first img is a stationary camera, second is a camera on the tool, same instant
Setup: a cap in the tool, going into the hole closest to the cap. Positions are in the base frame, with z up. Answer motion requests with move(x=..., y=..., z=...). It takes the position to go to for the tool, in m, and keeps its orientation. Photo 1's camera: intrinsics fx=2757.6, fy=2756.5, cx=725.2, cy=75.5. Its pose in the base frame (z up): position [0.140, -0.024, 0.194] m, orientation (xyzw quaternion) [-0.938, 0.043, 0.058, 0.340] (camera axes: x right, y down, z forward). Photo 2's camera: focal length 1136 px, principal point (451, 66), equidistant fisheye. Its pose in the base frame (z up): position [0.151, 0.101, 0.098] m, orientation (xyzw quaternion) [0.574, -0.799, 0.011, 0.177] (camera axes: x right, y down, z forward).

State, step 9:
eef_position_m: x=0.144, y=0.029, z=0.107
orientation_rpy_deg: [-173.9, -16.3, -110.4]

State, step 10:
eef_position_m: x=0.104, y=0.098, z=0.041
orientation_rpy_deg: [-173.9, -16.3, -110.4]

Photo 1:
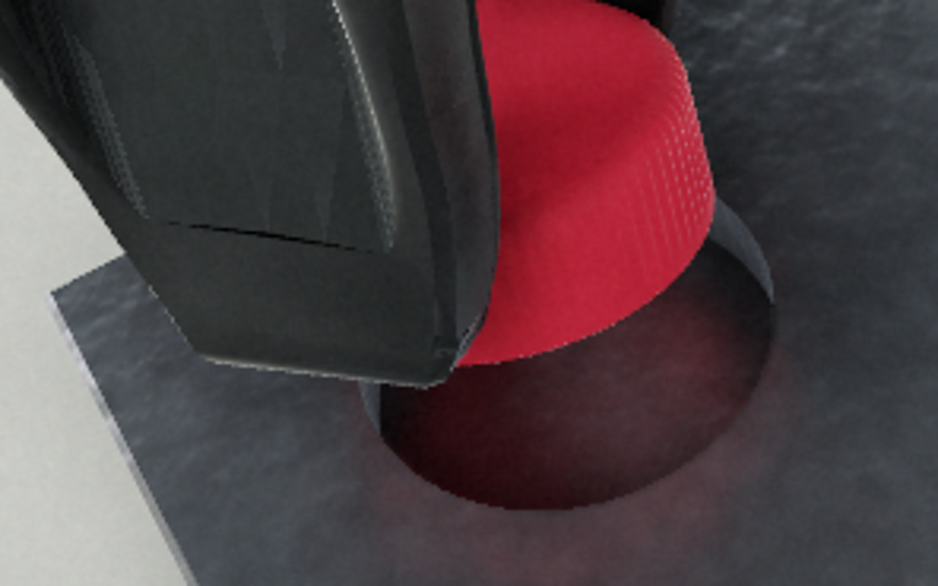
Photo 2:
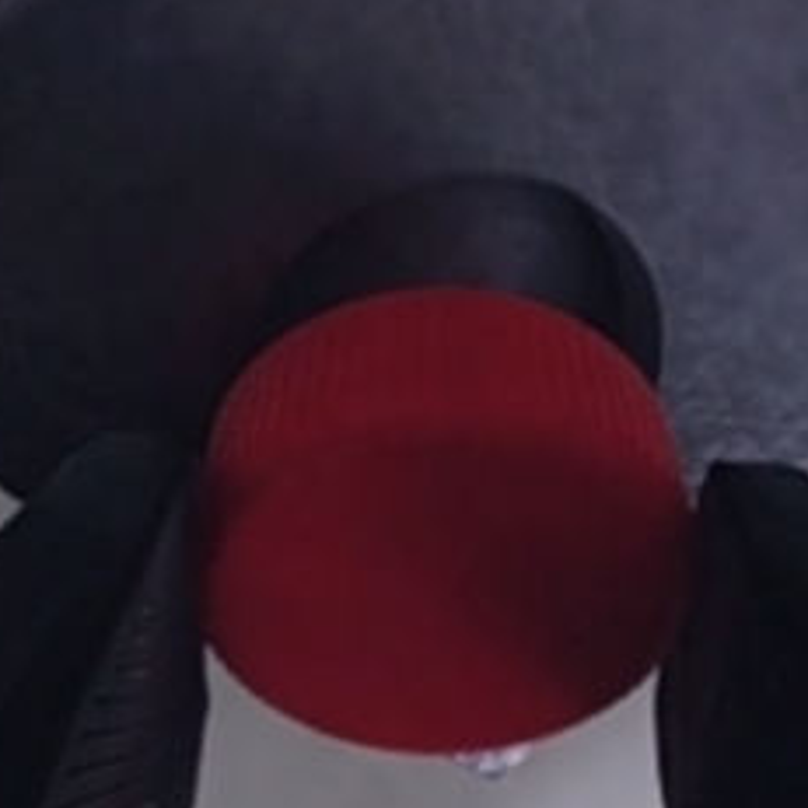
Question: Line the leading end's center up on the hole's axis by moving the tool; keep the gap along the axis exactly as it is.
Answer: move(x=0.107, y=0.094, z=0.041)
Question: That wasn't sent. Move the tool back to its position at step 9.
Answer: move(x=0.144, y=0.029, z=0.107)
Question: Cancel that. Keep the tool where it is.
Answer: move(x=0.104, y=0.098, z=0.041)
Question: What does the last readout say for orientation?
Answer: [-173.9, -16.3, -110.4]
